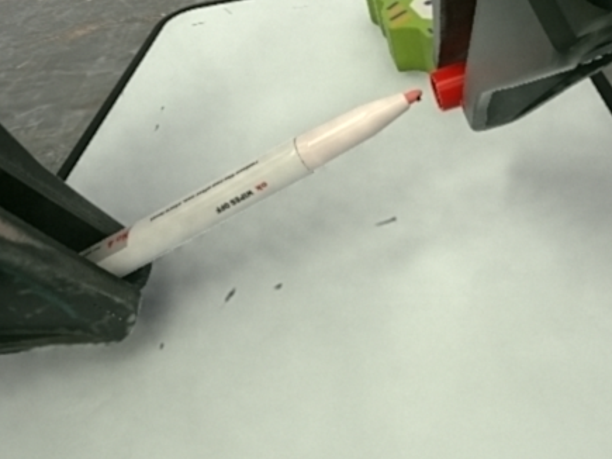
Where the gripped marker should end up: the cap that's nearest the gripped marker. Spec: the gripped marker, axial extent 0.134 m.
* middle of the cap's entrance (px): (435, 92)
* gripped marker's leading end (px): (422, 91)
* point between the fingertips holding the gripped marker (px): (131, 261)
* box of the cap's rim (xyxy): [430, 75, 441, 109]
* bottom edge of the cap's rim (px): (440, 109)
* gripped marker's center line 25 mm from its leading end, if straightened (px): (322, 122)

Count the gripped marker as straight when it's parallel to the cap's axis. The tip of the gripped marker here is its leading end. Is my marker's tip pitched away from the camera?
No.

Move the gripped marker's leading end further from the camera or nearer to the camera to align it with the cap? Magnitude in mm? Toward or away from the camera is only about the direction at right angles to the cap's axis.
Unclear from this view: somewhere between 4.0 mm nearer and 7.0 mm further. I'd look again from closer, or from another side.

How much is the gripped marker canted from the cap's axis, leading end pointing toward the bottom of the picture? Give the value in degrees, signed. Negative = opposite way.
-11
